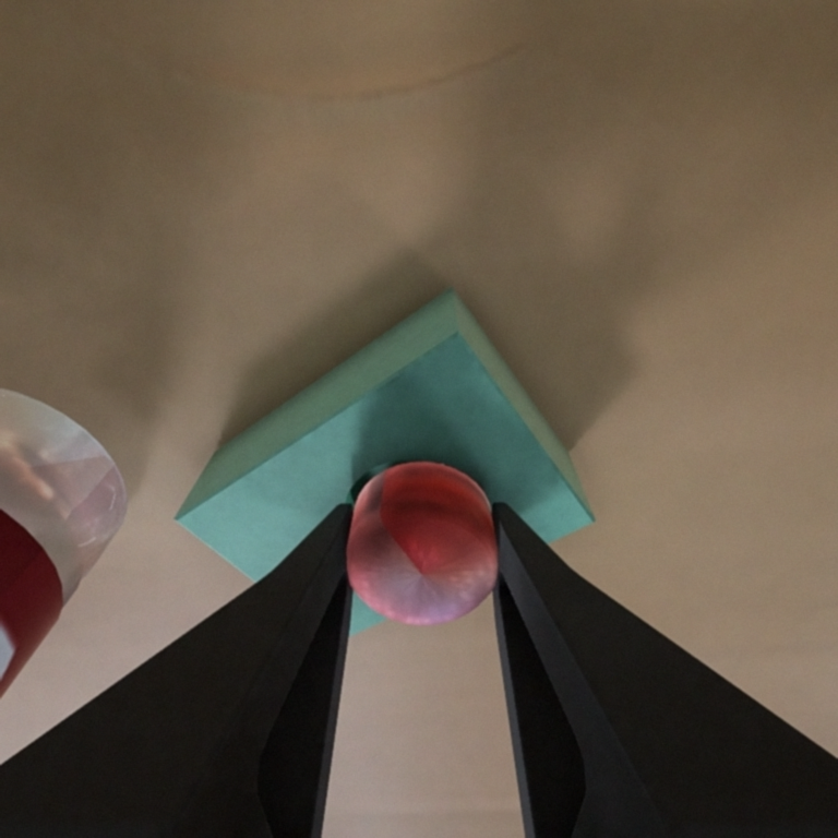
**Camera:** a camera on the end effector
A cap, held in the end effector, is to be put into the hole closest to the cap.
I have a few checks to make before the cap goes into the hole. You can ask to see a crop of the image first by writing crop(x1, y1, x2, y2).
crop(270, 330, 570, 630)
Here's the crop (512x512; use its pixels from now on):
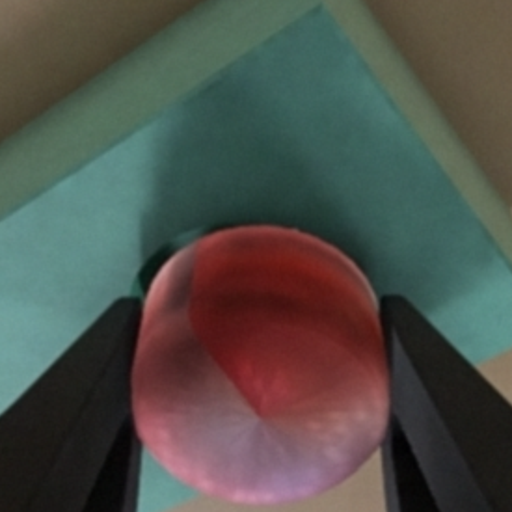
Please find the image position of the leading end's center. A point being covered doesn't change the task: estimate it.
(261, 326)
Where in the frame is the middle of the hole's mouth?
(249, 320)
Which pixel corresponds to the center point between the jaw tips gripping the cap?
(261, 332)
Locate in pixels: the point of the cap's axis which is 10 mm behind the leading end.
(261, 377)
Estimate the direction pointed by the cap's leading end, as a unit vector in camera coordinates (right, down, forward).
[0.00, -0.47, 0.88]
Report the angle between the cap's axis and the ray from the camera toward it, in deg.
39°
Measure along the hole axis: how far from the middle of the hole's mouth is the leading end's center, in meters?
0.0013 m
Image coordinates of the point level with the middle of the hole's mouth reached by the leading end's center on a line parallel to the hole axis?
(261, 319)
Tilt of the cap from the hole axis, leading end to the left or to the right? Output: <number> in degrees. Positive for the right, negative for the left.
0
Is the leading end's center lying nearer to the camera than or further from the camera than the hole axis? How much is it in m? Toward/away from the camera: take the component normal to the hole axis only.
nearer, 0.0002 m
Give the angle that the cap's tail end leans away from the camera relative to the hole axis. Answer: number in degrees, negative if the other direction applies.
-4
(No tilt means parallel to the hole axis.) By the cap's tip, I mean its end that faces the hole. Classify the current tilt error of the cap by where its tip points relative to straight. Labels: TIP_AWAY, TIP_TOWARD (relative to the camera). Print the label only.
TIP_AWAY
